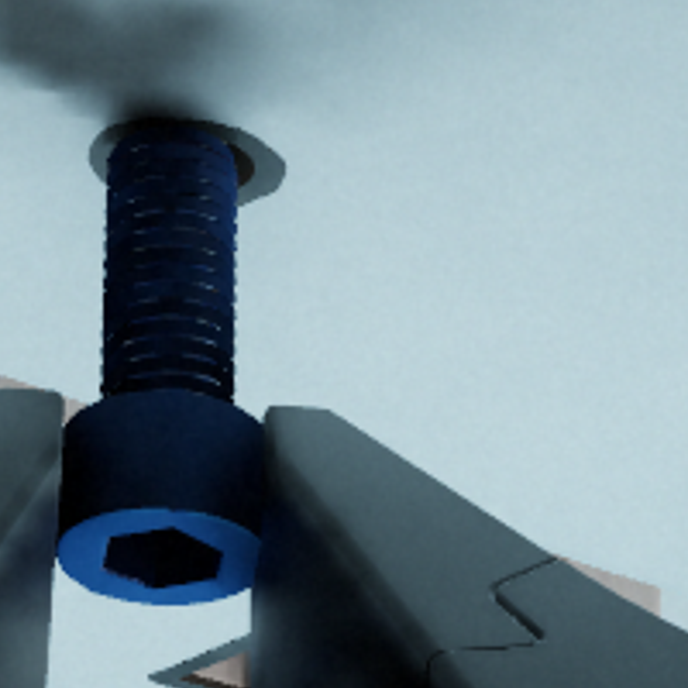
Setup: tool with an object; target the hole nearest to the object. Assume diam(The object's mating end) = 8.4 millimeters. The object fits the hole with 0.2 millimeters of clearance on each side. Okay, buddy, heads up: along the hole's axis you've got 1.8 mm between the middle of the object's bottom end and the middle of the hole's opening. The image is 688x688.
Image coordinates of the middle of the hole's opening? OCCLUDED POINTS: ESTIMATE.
[186, 164]
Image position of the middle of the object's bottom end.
[172, 162]
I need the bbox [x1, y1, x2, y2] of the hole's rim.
[118, 132, 254, 195]
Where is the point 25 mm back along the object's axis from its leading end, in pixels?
[162, 514]
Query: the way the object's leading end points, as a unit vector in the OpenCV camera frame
[0.06, -0.84, 0.53]
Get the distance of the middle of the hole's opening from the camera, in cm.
21.9 cm
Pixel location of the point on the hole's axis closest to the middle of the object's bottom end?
[184, 189]
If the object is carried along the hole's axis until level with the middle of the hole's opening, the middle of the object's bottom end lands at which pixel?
[175, 136]
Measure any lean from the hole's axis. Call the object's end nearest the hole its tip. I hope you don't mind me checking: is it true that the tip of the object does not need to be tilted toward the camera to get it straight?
No
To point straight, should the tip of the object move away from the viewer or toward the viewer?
toward
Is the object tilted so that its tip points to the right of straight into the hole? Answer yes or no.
no
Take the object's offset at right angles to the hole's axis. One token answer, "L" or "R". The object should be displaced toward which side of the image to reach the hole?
R
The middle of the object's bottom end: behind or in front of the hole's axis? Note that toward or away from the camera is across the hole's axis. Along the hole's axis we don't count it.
In front
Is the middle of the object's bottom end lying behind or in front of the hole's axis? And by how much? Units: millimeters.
In front, 3.8 mm
